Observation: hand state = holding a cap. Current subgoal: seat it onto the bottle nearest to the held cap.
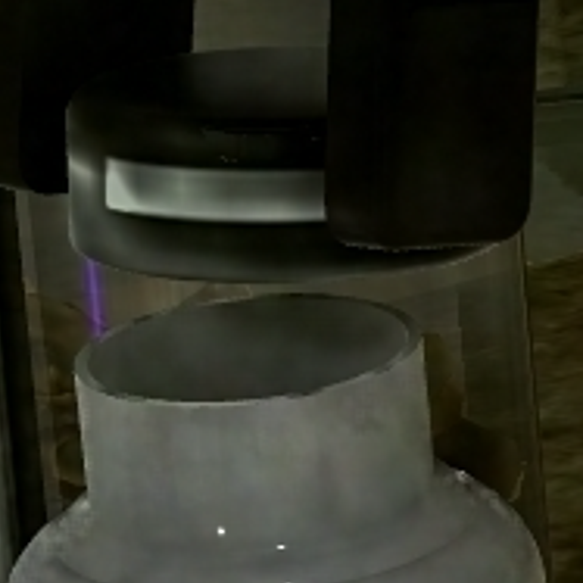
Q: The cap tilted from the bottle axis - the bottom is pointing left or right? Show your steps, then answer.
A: Bottom at (288, 238)
10 mm back along its center line: (286, 131)
If it were straight, that would be at (278, 133)
The difference has a component of 7.8 px right
At about 10.95 px/mm, that's 7.8 / 10.95 = 0.7 mm
Its top leans asin(0.7 / 10) = 4° that way, so its bottom points left
Answer: left
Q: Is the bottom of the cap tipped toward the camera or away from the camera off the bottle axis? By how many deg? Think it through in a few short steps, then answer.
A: If it were straight, the cap would be seen about 73° from end-on
It's seen about 78° from end-on
Its top leans 78 - 73 = 5° away from the camera, so its bottom points toward the camera
Answer: toward, 5°
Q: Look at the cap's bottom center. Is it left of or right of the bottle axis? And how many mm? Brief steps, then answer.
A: Bottom at (288, 238), bottle at (248, 348)
Gap along the axis ≈ 6.9 mm
Pushed straight on, it lands at (295, 308)
Its miss has a component of 51.5 px right
Scale that way ≈ 10.96 px/mm
Offset = 51.5 / 10.96 = 4.7 mm
Answer: right, 4.7 mm
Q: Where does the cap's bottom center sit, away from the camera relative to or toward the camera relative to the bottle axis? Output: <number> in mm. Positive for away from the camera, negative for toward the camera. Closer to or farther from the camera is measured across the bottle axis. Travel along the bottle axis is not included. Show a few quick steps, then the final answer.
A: Bottom at (288, 238), bottle at (248, 348)
Gap along the axis ≈ 6.9 mm
Pushed straight on, it lands at (295, 308)
Its miss has a component of 34.9 px away from the camera
Scale that way ≈ 3.37 px/mm
Offset = 34.9 / 3.37 = 10.4 mm
Answer: 10.4
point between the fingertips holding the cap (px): (258, 215)
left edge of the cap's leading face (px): (70, 244)
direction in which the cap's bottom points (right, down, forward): [0.03, 0.98, 0.20]
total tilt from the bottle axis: 6°
